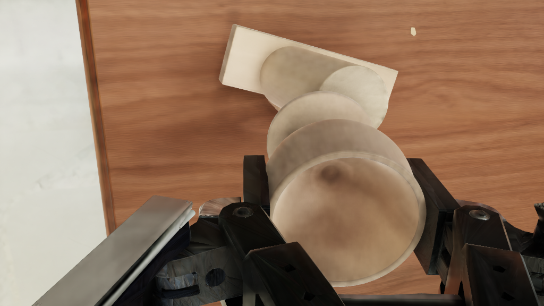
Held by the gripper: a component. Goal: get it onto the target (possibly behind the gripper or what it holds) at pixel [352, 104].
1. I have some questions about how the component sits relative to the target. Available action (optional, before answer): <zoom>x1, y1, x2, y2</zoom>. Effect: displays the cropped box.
<zoom>180, 20, 440, 280</zoom>
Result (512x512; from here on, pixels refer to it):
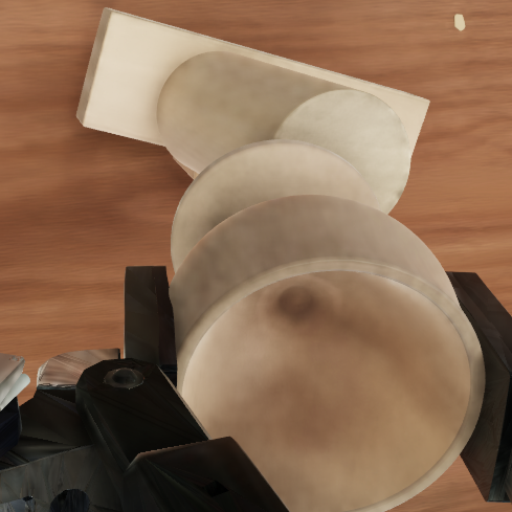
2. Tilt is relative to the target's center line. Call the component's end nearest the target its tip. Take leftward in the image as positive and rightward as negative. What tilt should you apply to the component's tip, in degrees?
10.1°
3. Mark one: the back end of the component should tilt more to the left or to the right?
right
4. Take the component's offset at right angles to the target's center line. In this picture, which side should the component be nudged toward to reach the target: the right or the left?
It should be nudged toward the right.
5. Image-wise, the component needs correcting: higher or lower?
Higher
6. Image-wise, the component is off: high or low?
Low
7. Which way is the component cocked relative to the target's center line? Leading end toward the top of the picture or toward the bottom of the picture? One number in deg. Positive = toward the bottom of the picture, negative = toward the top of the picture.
-7.7
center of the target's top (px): (339, 166)
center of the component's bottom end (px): (275, 237)
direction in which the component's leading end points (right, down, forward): [-0.04, -0.44, 0.90]
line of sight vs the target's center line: 24.9°
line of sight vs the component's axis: 25.6°
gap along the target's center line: 8 mm
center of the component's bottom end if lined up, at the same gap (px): (354, 174)
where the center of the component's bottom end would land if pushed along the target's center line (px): (263, 226)
